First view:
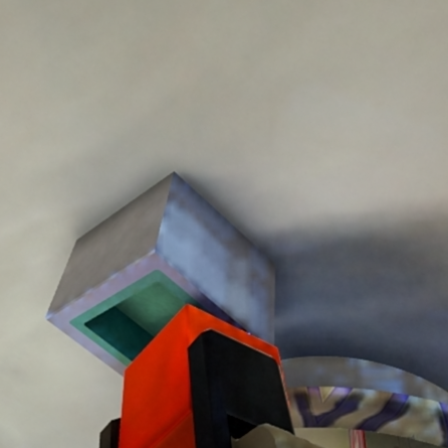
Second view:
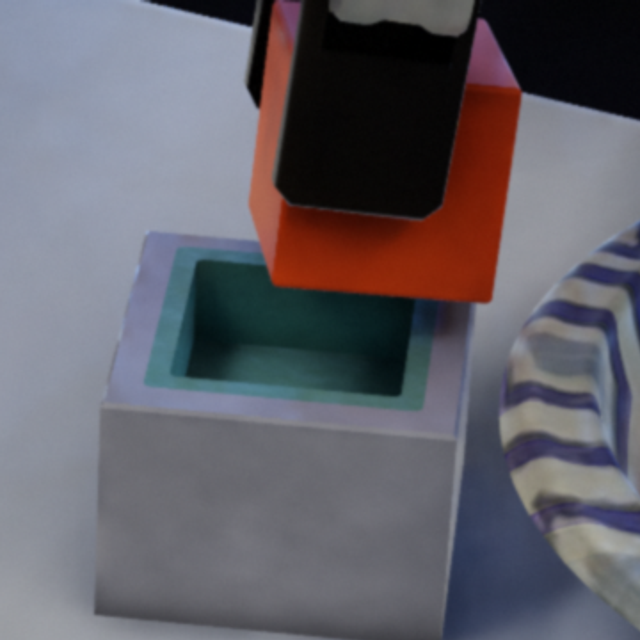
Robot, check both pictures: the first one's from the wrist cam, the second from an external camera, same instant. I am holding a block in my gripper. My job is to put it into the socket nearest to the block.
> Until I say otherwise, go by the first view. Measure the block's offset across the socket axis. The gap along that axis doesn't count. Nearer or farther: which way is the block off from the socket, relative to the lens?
Nearer
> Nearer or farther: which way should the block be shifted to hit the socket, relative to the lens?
Farther
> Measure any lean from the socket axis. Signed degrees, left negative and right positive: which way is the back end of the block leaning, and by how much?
+9°
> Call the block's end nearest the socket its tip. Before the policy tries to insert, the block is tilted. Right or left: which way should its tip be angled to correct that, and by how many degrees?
Right, 9 degrees
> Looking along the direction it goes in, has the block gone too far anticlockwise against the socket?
Yes
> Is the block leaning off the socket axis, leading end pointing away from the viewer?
yes
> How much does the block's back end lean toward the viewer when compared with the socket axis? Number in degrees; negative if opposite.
5
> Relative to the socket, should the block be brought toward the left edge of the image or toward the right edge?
It should be brought toward the left edge.
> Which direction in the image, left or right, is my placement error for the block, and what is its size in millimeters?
Right, 12.3 mm
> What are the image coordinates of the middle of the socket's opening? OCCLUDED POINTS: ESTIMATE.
(157, 334)
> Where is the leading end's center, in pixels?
(199, 358)
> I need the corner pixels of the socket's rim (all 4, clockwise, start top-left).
(82, 324), (157, 280), (235, 344), (157, 381)
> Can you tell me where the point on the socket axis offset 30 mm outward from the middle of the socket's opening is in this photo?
(136, 439)
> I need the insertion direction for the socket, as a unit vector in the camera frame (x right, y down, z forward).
[0.18, -0.55, 0.82]
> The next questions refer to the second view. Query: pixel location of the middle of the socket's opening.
(296, 326)
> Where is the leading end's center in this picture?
(367, 256)
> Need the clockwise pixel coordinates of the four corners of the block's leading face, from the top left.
(246, 207), (457, 225), (492, 306), (271, 288)
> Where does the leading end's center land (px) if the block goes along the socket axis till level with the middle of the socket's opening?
(364, 296)
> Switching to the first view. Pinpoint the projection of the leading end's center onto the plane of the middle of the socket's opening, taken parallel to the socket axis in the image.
(202, 338)
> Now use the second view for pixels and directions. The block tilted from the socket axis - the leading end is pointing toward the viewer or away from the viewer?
toward
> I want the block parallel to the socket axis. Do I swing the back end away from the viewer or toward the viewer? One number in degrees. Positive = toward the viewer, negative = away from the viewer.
10
